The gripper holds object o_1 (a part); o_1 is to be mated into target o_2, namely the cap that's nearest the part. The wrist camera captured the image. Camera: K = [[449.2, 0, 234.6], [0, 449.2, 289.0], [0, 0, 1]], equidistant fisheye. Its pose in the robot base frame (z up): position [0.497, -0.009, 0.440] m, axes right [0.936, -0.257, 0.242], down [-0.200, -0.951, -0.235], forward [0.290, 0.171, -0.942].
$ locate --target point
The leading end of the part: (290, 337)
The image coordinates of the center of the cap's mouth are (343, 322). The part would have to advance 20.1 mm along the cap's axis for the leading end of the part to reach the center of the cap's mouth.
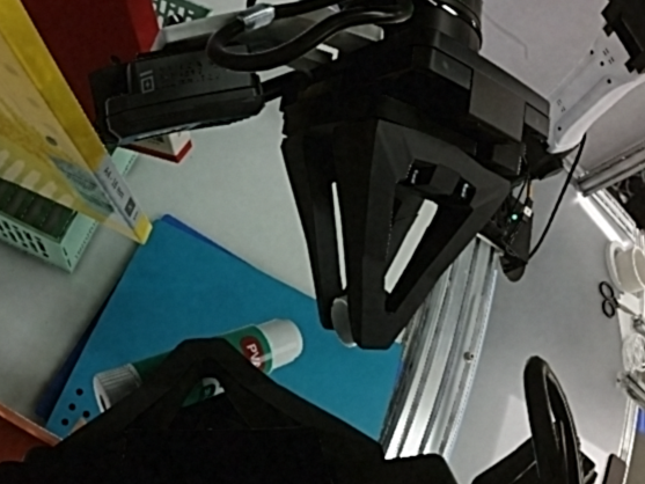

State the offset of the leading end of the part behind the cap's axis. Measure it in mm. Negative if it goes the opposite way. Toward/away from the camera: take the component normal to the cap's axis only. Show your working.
Leading end at (290, 337), cap at (343, 322)
Gap along the axis ≈ 20.1 mm
Pushed straight in, it lands at (335, 325)
Its miss has a component of 8.7 px away from the viewer
Scale that way ≈ 1.12 px/mm
Offset = 8.7 / 1.12 = 7.8 mm
So: +7.8
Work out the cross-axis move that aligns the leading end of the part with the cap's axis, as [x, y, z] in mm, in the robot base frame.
[-0.3, 0.0, 7.8]
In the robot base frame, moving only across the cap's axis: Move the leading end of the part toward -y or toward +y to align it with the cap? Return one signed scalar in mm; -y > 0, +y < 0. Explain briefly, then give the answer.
Move toward the bottom of the picture ≈ -0.3 mm, along [0.00, -1.00, -0.04]
Move away from the viewer ≈ -7.8 mm, along [0.04, 0.04, -1.00]
y: -0.3 × -1.0 + -7.8 × 0.04 = 0.0 mm
So: 0.0
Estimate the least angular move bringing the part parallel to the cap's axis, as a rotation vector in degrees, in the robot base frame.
[0, -16, -5]
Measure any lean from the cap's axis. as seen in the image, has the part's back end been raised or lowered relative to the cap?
it's been lowered.
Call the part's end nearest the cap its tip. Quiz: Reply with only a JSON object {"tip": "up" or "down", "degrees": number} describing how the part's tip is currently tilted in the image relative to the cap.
{"tip": "up", "degrees": 5}
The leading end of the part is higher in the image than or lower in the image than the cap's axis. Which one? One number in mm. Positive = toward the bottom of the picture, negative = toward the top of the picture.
+0.3
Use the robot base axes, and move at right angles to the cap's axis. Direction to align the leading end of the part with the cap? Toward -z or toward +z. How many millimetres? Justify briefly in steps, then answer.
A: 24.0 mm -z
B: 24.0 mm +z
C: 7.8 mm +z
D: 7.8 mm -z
Move toward the bottom of the picture ≈ -0.3 mm, along [0.00, -1.00, -0.04]
Move away from the viewer ≈ -7.8 mm, along [0.04, 0.04, -1.00]
z: -0.3 × -0.04 + -7.8 × -1.0 = 7.8 mm
So: C
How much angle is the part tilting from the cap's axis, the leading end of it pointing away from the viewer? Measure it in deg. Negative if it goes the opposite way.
+16
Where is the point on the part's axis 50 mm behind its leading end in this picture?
(174, 379)
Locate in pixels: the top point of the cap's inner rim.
(337, 300)
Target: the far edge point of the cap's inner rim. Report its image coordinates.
(333, 325)
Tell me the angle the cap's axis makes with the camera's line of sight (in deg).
63 deg
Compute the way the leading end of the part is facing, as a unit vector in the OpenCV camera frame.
[0.83, -0.23, 0.51]
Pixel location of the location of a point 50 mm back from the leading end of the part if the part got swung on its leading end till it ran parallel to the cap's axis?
(163, 369)
